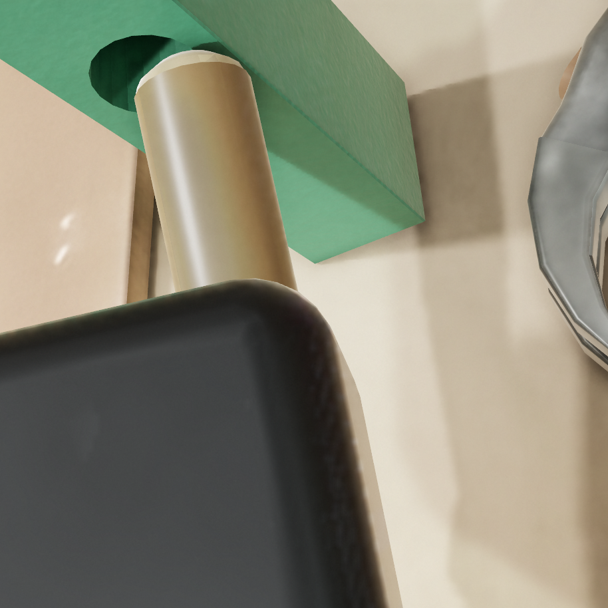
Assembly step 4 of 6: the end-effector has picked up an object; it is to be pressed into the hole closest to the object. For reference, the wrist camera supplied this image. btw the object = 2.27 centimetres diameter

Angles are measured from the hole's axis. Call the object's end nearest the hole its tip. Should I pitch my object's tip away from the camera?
Yes.
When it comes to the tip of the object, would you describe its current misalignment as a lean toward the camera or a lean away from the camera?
Toward
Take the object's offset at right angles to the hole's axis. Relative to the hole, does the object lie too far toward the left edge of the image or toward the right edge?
It lies too far toward the right edge.
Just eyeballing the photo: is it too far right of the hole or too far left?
It's too far right.
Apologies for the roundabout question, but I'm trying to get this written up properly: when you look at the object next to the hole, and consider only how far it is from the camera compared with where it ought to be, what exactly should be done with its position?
Move it farther from the camera
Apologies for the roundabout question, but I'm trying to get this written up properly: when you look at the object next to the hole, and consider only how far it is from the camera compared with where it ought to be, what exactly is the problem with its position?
It's too close to the camera
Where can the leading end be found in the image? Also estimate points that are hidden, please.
(187, 64)
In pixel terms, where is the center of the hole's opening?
(148, 76)
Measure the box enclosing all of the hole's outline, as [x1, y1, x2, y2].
[89, 35, 206, 113]
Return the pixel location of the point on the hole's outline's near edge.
(144, 34)
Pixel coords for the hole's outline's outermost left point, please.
(88, 77)
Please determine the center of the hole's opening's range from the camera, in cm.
19.8 cm
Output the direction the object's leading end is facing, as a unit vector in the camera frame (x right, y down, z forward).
[-0.21, -0.97, 0.06]
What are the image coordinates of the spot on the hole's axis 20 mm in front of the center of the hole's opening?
(153, 162)
